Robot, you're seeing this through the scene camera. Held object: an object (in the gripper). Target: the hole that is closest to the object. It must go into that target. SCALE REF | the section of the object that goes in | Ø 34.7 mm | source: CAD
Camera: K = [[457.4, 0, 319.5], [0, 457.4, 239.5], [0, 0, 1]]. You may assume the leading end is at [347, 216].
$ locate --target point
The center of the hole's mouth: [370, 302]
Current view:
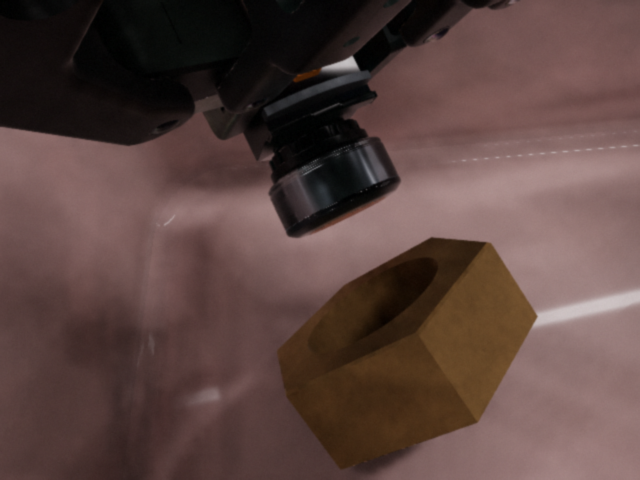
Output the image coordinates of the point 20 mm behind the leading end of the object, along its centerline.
[316, 151]
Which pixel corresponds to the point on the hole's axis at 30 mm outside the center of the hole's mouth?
[303, 205]
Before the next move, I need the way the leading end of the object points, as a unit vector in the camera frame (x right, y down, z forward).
[0.44, 0.90, -0.02]
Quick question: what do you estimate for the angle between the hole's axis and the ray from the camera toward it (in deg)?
73
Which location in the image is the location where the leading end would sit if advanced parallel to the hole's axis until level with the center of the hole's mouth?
[387, 274]
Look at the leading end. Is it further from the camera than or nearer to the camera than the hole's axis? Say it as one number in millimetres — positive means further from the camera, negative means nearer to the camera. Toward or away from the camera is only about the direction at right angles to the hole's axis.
12.6
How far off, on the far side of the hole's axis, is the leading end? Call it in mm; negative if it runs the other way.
12.6
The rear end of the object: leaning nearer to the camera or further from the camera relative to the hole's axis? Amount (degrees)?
8° further
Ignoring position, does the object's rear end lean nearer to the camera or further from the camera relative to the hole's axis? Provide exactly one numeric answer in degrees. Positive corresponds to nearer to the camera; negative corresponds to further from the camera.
-8
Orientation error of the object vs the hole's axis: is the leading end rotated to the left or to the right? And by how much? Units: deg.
8° left
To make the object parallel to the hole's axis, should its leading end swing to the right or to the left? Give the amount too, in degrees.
8° right
